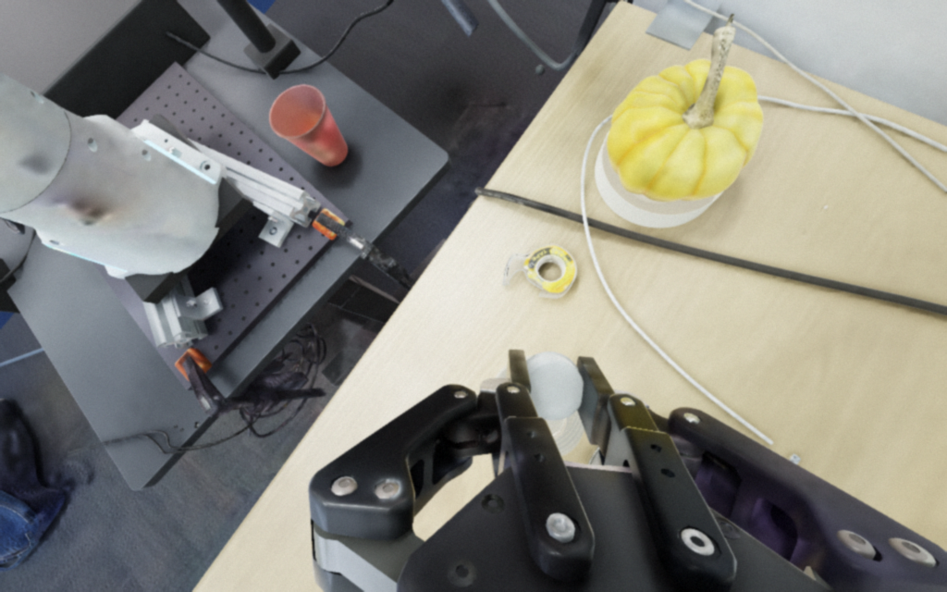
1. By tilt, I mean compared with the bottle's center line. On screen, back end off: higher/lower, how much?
Lower, 14°

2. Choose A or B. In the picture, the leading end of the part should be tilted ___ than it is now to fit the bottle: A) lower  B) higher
A

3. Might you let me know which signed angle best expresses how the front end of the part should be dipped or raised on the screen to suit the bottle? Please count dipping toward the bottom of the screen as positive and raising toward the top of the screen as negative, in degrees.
+14°

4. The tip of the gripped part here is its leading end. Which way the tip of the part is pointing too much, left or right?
It points too much to the left.

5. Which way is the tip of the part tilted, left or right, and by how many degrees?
Left, 4 degrees

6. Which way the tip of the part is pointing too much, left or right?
It points too much to the left.

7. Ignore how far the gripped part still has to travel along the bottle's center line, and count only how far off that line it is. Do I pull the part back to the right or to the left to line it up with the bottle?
left

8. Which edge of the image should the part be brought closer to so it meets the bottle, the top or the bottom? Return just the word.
bottom

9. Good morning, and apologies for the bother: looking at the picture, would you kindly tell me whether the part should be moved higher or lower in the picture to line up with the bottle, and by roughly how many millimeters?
Lower, by 17.3 mm

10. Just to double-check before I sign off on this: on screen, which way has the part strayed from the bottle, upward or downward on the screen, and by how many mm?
Upward, 17.3 mm
